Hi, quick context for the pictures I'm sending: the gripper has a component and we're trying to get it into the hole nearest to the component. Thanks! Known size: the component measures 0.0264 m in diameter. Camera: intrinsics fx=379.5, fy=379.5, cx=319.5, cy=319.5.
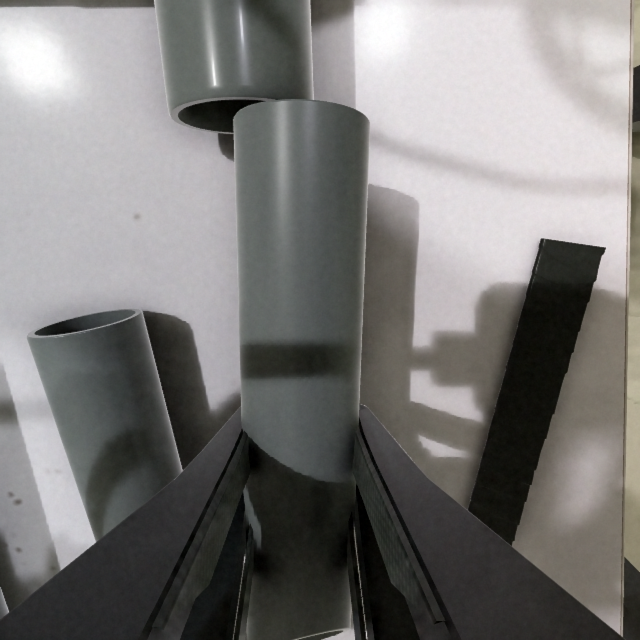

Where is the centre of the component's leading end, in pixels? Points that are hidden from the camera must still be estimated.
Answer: [302, 123]

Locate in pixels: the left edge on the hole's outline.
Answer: [180, 118]

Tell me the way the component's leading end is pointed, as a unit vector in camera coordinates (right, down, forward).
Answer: [0.02, -0.98, -0.20]

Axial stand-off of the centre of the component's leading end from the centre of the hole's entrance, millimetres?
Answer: 4.7 mm

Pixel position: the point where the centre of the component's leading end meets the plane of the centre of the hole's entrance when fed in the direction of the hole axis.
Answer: [301, 96]

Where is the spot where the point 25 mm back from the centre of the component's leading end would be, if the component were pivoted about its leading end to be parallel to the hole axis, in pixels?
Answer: [308, 252]

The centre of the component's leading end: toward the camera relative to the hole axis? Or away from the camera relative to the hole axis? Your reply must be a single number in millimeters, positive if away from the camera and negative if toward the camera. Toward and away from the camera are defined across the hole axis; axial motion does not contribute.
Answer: -15.2

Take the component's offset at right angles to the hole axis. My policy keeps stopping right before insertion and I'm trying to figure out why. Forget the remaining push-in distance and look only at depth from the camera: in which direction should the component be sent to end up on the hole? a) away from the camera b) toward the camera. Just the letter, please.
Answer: a

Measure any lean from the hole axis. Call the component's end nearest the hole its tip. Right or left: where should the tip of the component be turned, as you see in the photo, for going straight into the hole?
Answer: left

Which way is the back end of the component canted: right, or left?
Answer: It's canted left.

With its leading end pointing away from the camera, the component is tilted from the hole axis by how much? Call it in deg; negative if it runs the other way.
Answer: 3

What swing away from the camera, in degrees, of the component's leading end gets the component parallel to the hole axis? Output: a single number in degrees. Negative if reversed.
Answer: -3

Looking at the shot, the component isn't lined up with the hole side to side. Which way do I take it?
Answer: Left

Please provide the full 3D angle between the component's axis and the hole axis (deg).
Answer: 5°
